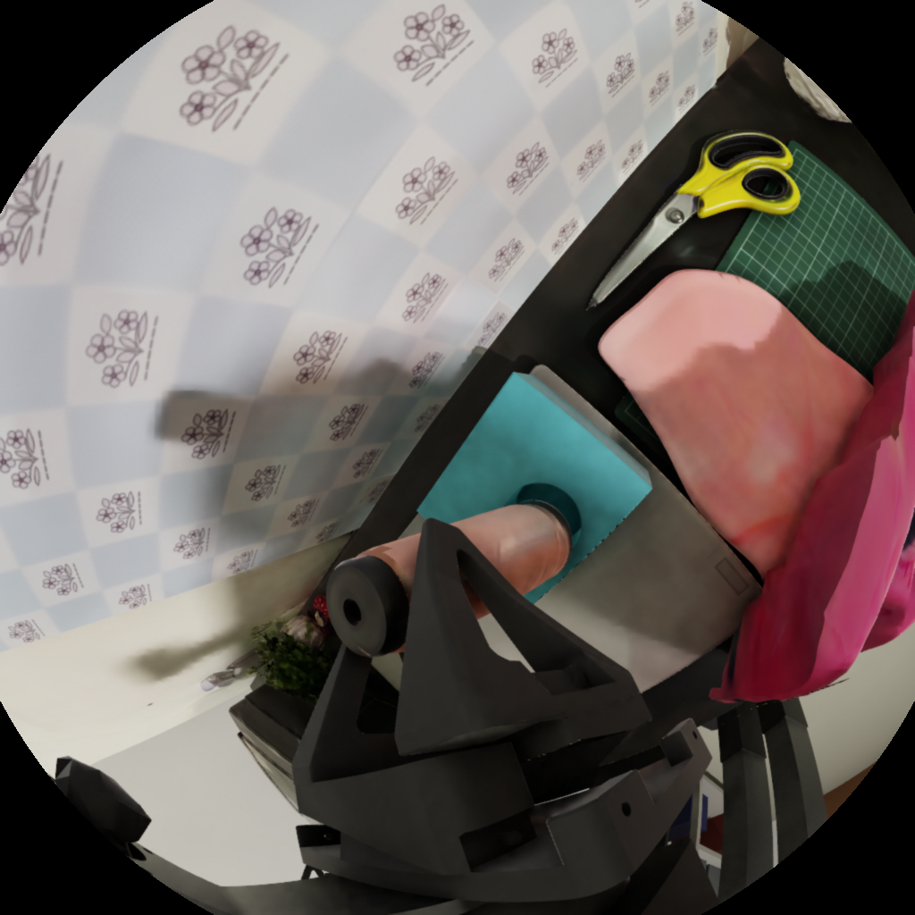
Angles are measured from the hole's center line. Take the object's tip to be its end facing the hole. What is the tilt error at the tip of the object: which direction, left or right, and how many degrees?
Right, 10.7°
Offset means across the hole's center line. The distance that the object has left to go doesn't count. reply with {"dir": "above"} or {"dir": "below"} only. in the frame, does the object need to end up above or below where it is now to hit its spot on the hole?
{"dir": "above"}
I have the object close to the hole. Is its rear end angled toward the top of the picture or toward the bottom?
Top
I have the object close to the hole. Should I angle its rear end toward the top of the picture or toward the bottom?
Bottom
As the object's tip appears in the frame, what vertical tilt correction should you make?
Tip tilted up
